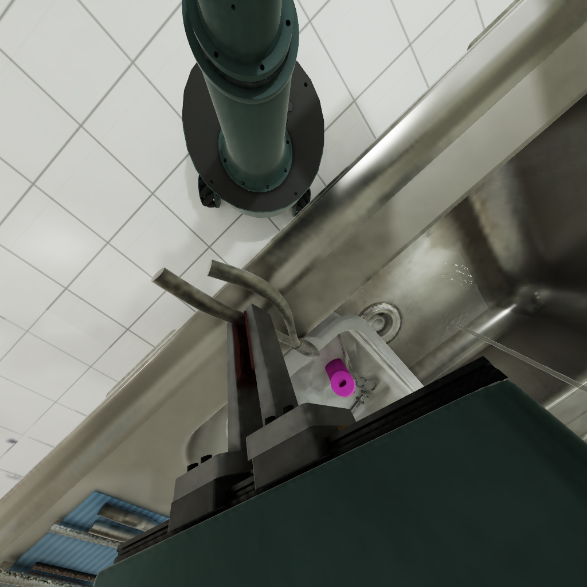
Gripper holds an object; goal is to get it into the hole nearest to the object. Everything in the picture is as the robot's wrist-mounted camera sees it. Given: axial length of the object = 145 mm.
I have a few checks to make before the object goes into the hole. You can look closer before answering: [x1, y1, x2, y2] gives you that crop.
[280, 320, 380, 420]
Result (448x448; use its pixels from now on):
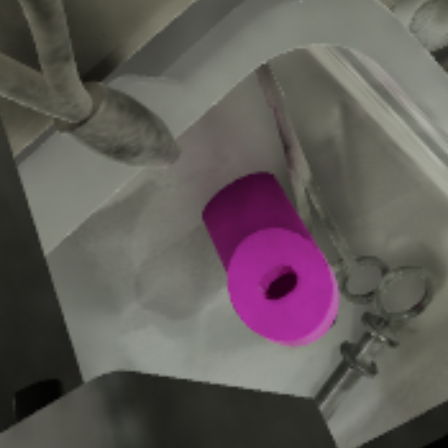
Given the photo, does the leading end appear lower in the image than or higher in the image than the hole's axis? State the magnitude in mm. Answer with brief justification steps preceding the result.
Leading end at x=167, y=155, hole at x=278, y=282
Gap along the axis ≈ 141.8 mm
Pushed straight in, it lands at x=277, y=263
Its miss has a component of 19.0 px toward the top of the picture
Scale that way ≈ 3.17 px/mm
Offset = 19.0 / 3.17 = 6.0 mm
So: higher, 6.0 mm
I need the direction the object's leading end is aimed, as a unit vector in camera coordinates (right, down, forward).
[0.58, 0.49, 0.65]
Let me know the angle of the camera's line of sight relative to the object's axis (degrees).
33 degrees
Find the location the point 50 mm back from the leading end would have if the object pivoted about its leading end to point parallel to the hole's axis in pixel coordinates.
x=88, y=77
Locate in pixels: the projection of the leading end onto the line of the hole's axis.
x=167, y=184
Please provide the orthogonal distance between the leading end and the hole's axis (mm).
6.0 mm
